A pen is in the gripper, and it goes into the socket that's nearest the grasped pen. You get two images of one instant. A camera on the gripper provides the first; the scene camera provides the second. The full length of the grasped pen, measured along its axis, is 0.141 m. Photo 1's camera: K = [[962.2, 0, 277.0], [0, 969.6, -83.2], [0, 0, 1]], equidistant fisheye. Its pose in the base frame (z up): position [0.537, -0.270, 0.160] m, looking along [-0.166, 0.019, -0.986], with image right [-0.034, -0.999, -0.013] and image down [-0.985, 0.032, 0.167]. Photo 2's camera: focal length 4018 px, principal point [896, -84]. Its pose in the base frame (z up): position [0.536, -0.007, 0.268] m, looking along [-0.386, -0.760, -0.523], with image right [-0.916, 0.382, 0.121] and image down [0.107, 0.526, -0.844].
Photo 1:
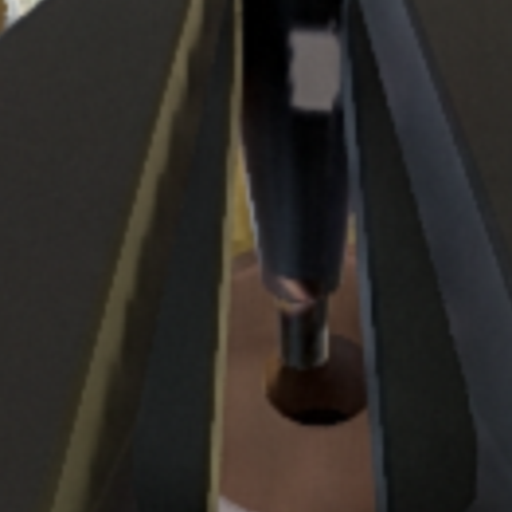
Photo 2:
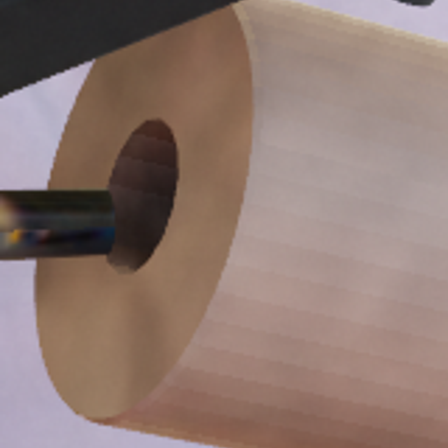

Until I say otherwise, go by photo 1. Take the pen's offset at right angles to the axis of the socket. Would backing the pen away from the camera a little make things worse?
Yes

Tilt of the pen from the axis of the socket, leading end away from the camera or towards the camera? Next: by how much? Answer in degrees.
Towards, 16.1°

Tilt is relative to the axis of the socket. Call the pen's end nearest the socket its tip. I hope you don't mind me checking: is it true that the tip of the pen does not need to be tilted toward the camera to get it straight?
Yes

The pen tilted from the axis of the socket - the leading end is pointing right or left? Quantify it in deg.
Left, 0.5°

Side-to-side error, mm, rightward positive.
-1.8 mm

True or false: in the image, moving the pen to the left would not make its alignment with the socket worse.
False
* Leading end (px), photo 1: [303, 353]
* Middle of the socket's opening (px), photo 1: [319, 378]
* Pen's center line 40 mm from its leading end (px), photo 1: [298, 41]
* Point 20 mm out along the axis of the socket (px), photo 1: [318, 283]
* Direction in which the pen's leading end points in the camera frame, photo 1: [0.03, 0.95, 0.30]
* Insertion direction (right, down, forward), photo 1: [0.04, 0.83, 0.56]
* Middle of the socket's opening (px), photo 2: [139, 196]
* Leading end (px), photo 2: [106, 222]
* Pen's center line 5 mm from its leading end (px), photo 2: [46, 223]
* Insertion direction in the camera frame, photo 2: [0.79, 0.25, 0.57]
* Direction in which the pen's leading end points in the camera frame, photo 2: [0.89, 0.02, 0.45]
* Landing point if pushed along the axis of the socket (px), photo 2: [134, 228]
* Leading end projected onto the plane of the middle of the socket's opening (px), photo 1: [303, 364]

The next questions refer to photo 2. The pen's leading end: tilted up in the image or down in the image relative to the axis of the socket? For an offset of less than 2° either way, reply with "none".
Up

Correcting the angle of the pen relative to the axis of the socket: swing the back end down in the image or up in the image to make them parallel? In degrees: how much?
Up, 13.4°
